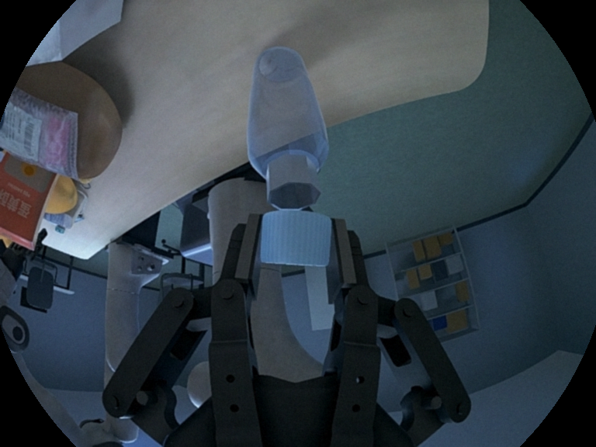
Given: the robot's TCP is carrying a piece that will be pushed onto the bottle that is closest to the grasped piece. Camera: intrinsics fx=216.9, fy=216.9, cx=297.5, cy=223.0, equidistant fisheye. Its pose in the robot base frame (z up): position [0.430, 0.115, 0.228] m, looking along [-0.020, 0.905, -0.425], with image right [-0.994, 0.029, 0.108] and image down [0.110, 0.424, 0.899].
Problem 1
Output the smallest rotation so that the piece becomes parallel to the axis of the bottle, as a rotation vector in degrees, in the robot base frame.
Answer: [14, -10, 0]
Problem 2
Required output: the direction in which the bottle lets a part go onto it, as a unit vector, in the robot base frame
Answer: [0.00, 0.00, -1.00]
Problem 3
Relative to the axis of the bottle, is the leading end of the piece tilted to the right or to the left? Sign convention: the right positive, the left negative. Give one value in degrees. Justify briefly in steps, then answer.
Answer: Leading end at (297, 218)
20 mm back along its center line: (294, 259)
If it were straight, that would be at (301, 258)
The difference has a component of 7.3 px to the left
At about 2.15 px/mm, that's 7.3 / 2.15 = 3.4 mm
Its tail end leans asin(3.4 / 20) = 10° that way, so its leading end points to the right
So: 10
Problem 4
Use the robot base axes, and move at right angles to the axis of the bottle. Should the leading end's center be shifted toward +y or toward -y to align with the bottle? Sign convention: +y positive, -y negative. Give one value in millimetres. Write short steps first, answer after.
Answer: Move to the right ≈ -0.3 mm, along [-1.00, -0.02, 0.00]
Move away from the viewer ≈ 0.6 mm, along [-0.02, 1.00, 0.00]
y: -0.3 × -0.02 + 0.6 × 1.0 = 0.6 mm
So: 0.6
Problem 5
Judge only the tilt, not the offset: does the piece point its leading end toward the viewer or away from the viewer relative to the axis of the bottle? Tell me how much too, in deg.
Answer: Toward, 14°
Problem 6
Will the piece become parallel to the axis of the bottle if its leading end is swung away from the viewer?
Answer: Yes
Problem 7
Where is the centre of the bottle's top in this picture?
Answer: (293, 197)
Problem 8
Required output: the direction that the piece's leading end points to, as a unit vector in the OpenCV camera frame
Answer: [0.06, -0.98, 0.20]
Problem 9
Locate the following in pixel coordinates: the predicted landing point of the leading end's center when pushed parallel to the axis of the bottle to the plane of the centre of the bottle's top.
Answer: (294, 197)
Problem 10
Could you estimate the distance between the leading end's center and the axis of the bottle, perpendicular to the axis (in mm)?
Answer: 0.7 mm
